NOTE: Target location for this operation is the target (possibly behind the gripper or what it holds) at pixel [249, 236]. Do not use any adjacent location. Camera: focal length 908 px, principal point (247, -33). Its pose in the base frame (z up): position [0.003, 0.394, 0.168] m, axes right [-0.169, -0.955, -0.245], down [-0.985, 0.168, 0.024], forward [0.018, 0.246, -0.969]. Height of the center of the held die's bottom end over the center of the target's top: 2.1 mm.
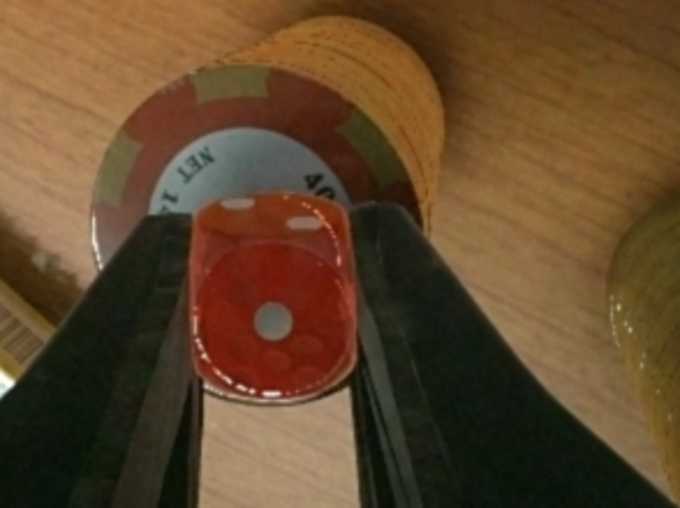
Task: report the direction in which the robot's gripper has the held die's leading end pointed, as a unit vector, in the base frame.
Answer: [0.06, 0.22, -0.97]
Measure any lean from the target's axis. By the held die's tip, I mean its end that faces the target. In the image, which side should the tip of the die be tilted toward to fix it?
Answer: Right
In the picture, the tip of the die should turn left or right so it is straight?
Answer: right
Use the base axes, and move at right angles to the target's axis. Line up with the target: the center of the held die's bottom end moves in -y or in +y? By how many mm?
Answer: +y, 2.7 mm
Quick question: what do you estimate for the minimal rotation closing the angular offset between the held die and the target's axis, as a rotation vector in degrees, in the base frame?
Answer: [-13, 3, 0]
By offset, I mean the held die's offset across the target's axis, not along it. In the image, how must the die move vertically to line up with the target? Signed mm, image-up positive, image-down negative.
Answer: +1.8 mm
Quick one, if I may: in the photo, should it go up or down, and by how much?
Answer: Up, 1.8 mm
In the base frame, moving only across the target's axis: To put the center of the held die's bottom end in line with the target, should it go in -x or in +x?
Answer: +x
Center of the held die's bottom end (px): (271, 259)
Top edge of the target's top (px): (249, 63)
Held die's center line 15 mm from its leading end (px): (273, 317)
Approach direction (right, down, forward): [0.25, -0.02, 0.97]
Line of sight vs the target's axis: 22.6°
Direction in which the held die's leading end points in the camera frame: [0.02, -0.05, 1.00]
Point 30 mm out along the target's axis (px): (162, 348)
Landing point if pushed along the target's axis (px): (275, 253)
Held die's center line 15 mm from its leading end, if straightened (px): (237, 312)
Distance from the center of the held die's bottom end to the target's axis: 3.5 mm
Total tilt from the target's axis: 13.1°
